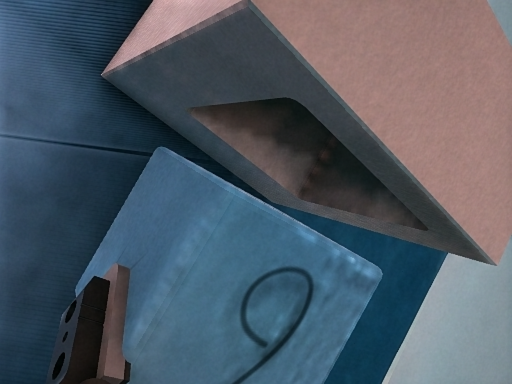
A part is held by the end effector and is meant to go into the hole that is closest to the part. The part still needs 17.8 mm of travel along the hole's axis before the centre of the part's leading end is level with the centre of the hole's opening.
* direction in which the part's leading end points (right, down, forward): [0.49, -0.87, 0.01]
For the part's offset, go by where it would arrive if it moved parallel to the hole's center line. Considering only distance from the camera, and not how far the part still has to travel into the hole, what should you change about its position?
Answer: Move it closer to the camera
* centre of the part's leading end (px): (263, 202)
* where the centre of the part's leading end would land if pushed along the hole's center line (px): (287, 161)
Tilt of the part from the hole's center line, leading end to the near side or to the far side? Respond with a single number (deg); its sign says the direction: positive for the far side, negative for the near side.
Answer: -10
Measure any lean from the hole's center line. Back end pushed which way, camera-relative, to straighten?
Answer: Toward the camera.
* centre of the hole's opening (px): (297, 165)
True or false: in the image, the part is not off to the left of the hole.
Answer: False
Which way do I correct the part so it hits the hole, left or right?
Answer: right
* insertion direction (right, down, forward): [0.50, -0.85, 0.17]
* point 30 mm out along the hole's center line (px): (256, 236)
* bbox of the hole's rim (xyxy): [181, 96, 434, 233]
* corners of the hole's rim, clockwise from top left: (181, 107), (294, 96), (434, 233), (298, 199)
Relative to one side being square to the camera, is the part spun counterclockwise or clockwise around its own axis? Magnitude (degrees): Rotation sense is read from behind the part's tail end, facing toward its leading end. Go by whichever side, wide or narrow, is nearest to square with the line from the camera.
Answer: clockwise, 32 degrees
